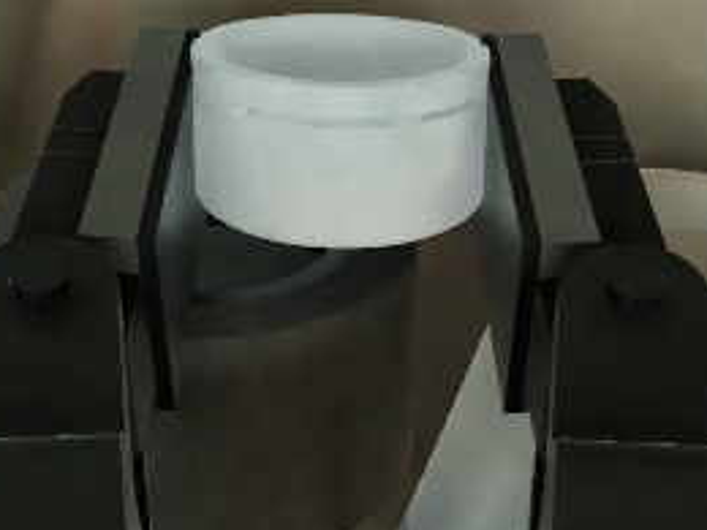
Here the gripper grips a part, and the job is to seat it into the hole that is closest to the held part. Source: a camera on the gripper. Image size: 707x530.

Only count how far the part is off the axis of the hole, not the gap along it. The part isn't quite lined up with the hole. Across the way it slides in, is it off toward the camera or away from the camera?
toward

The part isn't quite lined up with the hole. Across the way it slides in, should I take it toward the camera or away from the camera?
away

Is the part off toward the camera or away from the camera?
toward the camera

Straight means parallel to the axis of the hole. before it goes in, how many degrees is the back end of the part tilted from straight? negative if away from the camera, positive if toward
-7°

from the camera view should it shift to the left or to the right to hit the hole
to the left

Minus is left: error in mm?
15.1 mm

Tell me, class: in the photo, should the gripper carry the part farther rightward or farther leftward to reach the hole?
It should carry it farther leftward.
